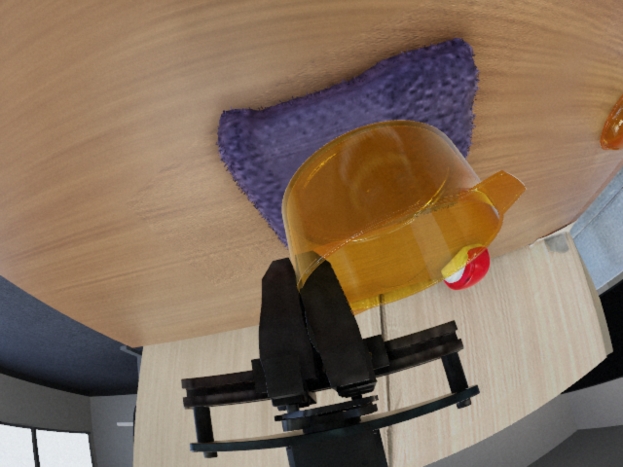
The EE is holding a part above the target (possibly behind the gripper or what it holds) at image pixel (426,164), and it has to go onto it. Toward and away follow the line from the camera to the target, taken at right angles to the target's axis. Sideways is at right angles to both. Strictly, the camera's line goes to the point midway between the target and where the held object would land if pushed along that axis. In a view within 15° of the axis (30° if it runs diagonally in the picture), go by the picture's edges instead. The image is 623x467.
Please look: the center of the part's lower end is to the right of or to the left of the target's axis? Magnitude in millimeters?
Left, 27 mm
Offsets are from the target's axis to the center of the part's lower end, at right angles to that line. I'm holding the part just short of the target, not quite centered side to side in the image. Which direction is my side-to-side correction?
Rightward.
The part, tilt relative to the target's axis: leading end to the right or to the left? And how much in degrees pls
Right, 0.6°
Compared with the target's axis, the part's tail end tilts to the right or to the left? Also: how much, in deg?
Left, 0.6°
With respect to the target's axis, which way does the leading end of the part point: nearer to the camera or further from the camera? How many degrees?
Nearer, 0.9°
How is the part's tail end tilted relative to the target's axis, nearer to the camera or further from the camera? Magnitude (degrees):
Further, 0.9°
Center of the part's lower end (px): (372, 190)
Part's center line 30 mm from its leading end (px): (398, 249)
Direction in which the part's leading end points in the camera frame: [-0.24, -0.83, 0.51]
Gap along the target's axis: 3 mm
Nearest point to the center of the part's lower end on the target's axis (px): (429, 169)
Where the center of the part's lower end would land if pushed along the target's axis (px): (369, 185)
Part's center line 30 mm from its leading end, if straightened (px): (398, 248)
